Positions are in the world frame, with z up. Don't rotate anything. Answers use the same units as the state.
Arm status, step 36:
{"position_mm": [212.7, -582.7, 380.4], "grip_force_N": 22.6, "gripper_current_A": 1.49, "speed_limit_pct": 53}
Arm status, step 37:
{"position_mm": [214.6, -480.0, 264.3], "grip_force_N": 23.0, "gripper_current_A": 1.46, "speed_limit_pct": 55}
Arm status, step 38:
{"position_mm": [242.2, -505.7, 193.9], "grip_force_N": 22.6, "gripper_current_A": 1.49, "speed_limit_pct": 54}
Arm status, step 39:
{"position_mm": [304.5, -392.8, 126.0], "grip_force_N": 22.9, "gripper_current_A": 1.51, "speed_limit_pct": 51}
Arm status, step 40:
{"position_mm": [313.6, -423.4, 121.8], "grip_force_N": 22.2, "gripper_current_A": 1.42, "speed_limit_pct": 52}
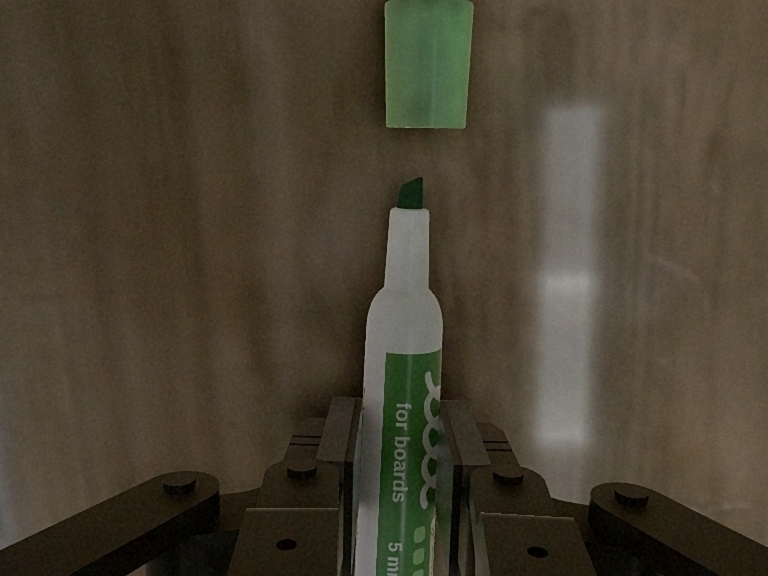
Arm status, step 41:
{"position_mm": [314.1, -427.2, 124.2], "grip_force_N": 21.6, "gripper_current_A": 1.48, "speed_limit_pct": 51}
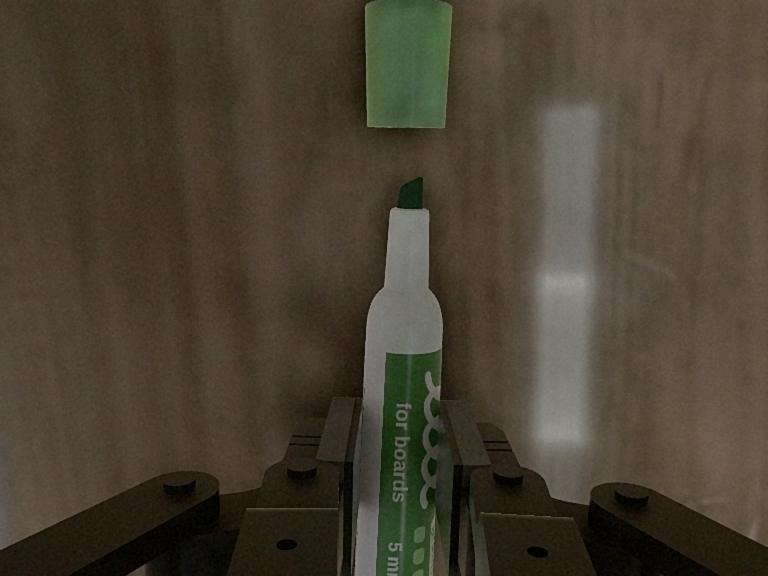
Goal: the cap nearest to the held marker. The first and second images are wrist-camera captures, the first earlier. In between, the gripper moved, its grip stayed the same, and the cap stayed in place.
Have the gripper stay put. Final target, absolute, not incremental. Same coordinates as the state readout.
[314.1, -427.2, 124.2]
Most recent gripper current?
1.48 A
